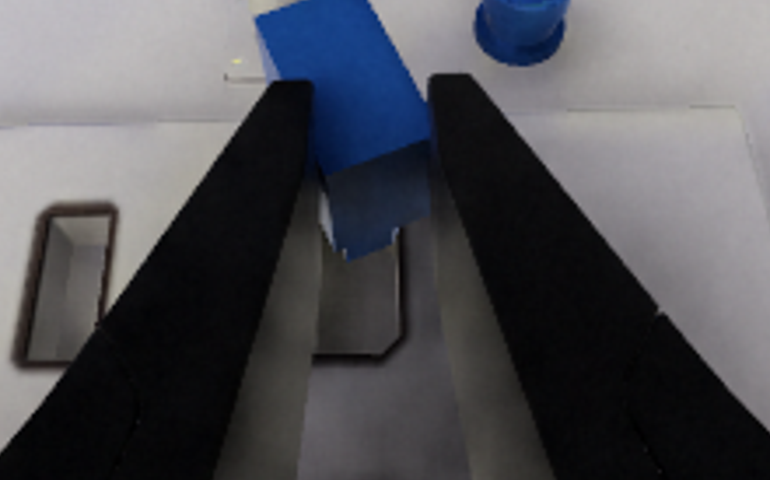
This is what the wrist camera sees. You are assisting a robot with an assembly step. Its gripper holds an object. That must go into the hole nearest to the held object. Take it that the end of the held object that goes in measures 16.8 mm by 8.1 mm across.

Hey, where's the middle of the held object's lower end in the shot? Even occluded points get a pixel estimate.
[351, 194]
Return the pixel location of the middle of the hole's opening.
[354, 277]
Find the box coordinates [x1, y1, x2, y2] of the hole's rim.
[309, 207, 400, 353]
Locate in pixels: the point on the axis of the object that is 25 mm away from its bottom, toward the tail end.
[343, 78]
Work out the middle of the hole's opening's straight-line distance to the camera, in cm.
11.6 cm
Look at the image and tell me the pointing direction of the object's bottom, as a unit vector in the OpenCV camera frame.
[0.04, 0.51, 0.86]
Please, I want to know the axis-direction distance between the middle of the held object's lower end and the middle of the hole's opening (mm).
7.2 mm
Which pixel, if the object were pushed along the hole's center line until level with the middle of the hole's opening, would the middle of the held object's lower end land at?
[354, 218]
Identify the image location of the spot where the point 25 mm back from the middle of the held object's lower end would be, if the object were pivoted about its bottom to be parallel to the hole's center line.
[341, 84]
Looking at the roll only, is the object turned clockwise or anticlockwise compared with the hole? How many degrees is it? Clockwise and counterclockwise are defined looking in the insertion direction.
Anticlockwise, 22 degrees
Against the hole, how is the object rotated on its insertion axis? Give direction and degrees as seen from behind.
Anticlockwise 22°
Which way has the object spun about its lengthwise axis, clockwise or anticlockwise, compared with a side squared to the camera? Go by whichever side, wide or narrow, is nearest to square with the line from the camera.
Anticlockwise
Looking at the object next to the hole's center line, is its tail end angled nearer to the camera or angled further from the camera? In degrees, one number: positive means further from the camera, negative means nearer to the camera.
2
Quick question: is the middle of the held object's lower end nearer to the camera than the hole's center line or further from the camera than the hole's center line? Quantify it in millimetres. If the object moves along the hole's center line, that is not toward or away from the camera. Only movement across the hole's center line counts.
Further, 8.2 mm
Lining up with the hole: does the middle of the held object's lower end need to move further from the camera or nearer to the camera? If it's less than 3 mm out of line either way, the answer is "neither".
Nearer
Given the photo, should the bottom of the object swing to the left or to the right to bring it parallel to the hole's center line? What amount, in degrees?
Right, 1 degree
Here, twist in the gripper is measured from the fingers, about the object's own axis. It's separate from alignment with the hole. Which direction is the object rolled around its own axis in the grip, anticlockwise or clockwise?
Anticlockwise
